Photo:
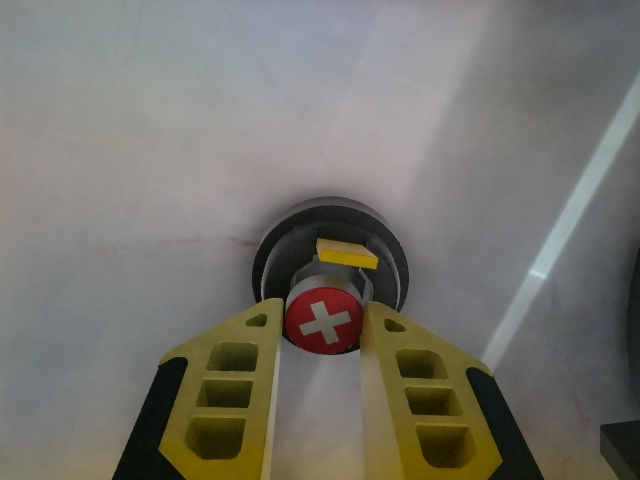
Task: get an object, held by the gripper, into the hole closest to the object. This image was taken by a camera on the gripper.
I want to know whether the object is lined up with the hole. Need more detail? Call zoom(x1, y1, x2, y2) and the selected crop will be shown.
zoom(180, 130, 440, 390)
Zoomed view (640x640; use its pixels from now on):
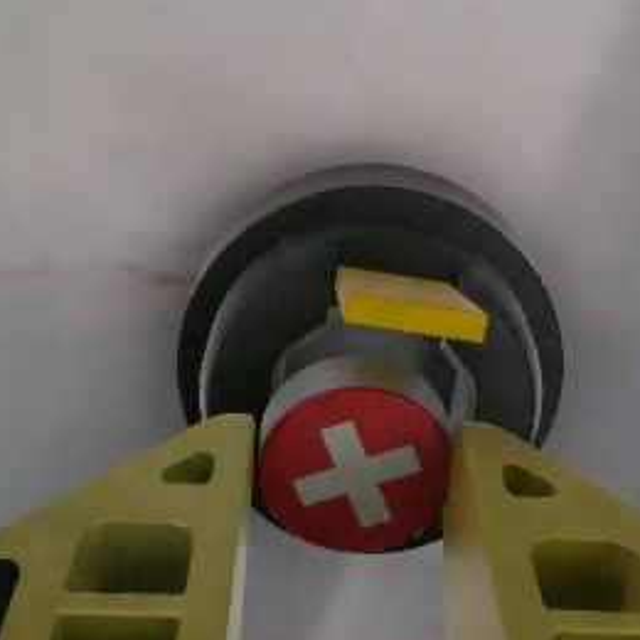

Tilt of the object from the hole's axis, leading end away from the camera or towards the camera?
Towards

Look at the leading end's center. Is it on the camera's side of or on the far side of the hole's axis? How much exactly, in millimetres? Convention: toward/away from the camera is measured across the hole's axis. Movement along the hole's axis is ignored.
4 mm to the camera's side

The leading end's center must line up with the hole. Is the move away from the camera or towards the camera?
Away

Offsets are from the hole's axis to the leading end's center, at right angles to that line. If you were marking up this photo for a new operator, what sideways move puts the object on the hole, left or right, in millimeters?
Right, 2 mm

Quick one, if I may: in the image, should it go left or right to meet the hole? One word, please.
right
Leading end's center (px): (355, 436)
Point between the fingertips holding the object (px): (357, 434)
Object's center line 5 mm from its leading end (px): (356, 460)
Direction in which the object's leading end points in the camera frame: [-0.02, -0.44, 0.90]
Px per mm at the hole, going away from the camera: 7.2
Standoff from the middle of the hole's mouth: 12 mm
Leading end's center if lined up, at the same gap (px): (370, 468)
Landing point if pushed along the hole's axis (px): (355, 394)
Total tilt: 8.1 degrees
